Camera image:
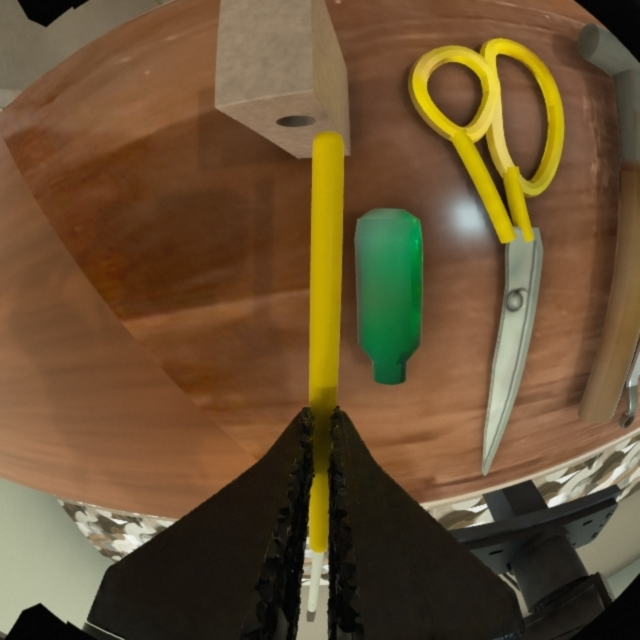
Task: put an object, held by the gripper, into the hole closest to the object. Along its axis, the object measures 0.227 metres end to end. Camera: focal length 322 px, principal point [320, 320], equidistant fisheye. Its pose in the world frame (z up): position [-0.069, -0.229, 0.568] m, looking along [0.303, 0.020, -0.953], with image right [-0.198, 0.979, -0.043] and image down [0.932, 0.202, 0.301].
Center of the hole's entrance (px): [296, 121]
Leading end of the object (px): [328, 133]
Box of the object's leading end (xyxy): [314, 128, 342, 137]
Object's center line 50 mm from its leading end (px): [322, 322]
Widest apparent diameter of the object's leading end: 28 px
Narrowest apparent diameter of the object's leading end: 9 px
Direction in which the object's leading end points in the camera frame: [0.03, -0.97, -0.24]
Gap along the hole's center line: 5.8 mm
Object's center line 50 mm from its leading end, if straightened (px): [333, 318]
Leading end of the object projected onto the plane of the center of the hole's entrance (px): [328, 113]
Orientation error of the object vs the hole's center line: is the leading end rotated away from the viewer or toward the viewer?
Away
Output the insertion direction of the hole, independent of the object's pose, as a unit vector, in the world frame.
[-0.97, -0.23, 0.00]
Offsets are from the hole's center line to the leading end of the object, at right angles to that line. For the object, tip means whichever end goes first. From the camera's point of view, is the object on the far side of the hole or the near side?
The near side
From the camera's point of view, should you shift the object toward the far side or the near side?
The far side
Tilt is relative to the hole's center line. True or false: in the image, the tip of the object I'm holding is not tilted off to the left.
True
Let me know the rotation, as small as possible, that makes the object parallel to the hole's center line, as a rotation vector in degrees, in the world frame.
[-1, 4, 3]
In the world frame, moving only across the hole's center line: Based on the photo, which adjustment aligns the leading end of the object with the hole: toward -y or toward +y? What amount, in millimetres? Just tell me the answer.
-y, 8.7 mm
